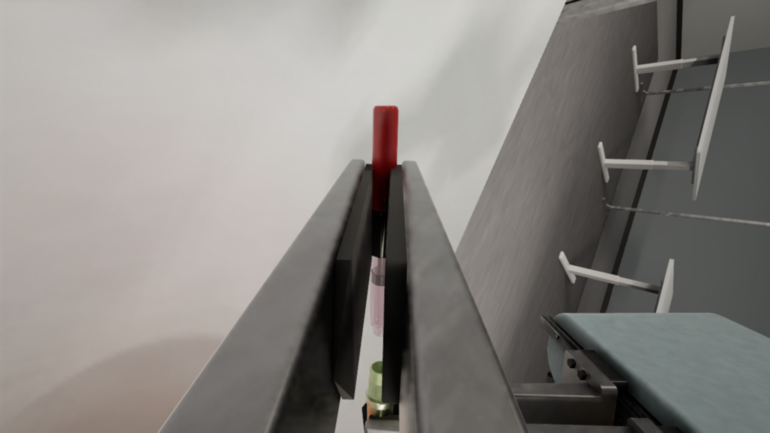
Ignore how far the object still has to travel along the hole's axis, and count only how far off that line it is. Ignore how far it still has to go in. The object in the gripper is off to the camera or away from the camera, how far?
To the camera, 6 mm.
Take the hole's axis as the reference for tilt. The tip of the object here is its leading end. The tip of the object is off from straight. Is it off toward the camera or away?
away
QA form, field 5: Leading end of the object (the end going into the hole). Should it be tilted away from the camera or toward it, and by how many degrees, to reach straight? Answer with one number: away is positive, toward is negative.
-13°
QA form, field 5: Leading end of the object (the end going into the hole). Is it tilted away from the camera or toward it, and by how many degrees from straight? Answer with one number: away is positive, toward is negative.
13°
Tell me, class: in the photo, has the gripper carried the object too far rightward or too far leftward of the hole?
It has carried it too far leftward.
